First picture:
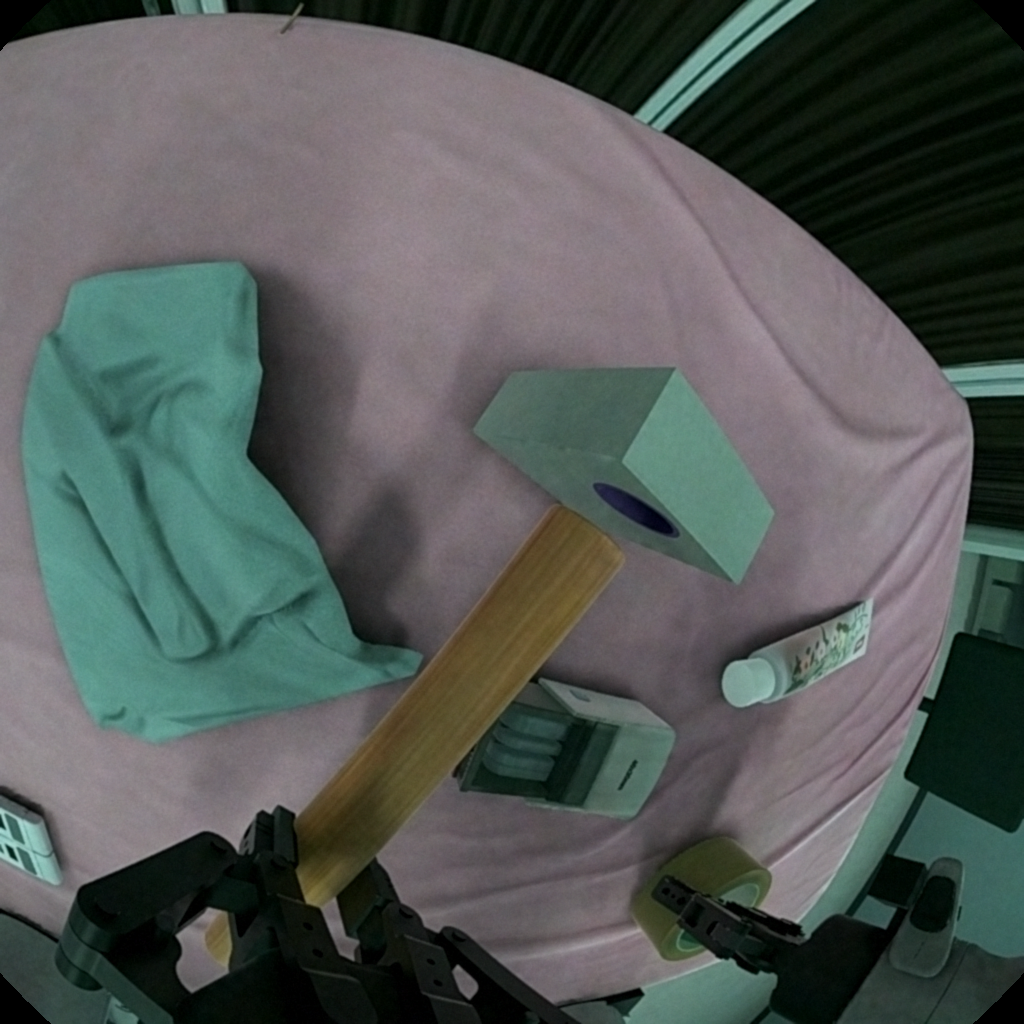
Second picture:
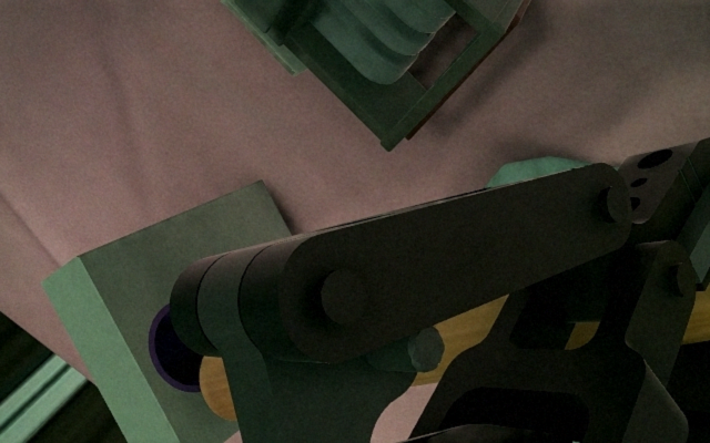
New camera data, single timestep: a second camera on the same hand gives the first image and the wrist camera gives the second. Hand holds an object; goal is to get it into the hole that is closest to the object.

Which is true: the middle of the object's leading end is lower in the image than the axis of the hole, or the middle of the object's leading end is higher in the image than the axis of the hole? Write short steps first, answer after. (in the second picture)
Leading end at [230, 379], hole at [191, 344]
Gap along the axis ≈ 14.7 mm
Pushed straight in, it lands at [206, 387]
Its miss has a component of 44.9 px toward the bottom of the picture
Scale that way ≈ 2.93 px/mm
Offset = 44.9 / 2.93 = 15.3 mm
Answer: lower

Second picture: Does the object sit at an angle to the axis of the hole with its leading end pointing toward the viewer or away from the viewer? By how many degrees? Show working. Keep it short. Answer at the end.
Leading end at [230, 379]
50 mm back along its center line: [342, 352]
If it were straight, that would be at [330, 345]
The difference has a component of 9.8 px away from the viewer
At about 2.55 px/mm, that's 9.8 / 2.55 = 3.8 mm
Its tail end leans asin(3.8 / 50) = 4° that way, so its leading end points toward the viewer
Answer: toward, 4°
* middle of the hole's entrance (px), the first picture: [636, 511]
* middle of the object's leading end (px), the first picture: [591, 529]
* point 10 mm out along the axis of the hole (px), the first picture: [620, 537]
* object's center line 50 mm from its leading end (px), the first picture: [485, 663]
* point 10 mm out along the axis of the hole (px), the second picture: [207, 338]
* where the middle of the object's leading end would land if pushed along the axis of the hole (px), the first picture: [616, 488]
